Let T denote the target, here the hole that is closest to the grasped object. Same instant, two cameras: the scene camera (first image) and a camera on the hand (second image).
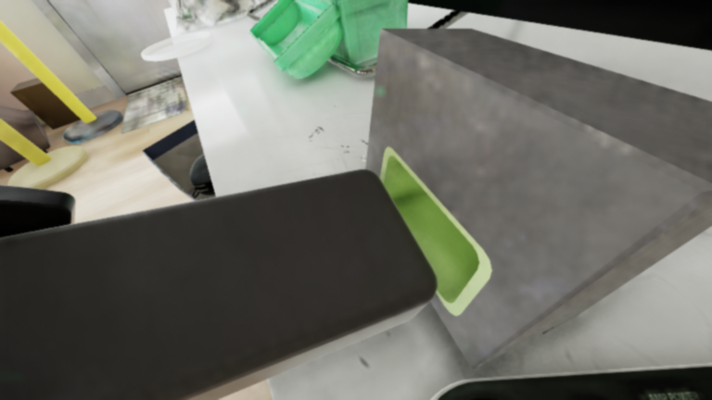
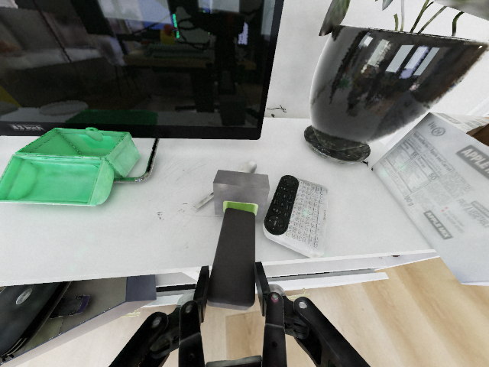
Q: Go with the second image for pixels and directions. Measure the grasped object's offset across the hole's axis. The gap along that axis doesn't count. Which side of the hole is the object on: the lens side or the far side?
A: the far side

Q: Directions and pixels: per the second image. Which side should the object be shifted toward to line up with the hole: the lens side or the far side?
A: the lens side

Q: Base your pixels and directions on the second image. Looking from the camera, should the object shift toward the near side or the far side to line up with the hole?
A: Near side

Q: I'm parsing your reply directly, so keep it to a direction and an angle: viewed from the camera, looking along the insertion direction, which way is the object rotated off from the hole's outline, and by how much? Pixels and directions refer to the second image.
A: clockwise 8°

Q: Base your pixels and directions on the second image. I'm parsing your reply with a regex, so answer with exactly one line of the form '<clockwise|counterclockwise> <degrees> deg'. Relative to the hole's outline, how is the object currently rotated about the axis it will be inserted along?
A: clockwise 8 deg

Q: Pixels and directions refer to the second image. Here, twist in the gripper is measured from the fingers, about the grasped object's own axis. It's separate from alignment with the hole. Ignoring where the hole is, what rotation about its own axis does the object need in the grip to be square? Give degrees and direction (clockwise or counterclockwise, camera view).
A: 11° counterclockwise

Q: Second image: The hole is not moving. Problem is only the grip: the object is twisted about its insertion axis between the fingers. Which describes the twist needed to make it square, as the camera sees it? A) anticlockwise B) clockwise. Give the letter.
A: A
